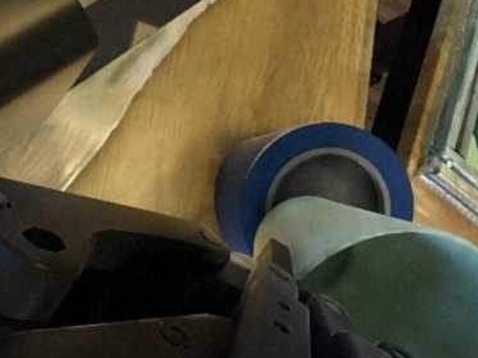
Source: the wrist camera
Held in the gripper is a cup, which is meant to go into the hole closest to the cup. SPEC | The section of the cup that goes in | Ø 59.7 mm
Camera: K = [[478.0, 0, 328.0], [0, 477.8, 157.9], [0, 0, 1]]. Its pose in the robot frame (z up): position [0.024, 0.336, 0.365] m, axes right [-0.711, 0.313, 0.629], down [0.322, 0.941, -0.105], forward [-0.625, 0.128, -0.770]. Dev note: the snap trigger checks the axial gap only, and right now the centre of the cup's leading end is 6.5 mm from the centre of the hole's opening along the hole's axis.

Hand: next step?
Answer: Tilt the cup's rear end 8 degrees to the left, pivoting on its leading end. Shift the cup 14.7 mm to the right and 17.6 mm toward the top of the picture. Then push it straight in.
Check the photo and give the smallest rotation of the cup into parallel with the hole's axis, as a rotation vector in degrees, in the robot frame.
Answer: [4, 7, -2]
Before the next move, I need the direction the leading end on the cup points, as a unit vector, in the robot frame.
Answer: [-0.45, -0.08, -0.89]
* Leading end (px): (304, 244)
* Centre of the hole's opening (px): (329, 210)
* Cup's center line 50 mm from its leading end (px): (327, 277)
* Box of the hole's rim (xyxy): [271, 153, 384, 266]
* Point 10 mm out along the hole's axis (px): (331, 214)
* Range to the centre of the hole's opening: 27.3 cm
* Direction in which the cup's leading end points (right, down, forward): [-0.26, -0.12, 0.96]
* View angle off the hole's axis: 14 degrees
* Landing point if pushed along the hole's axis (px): (303, 241)
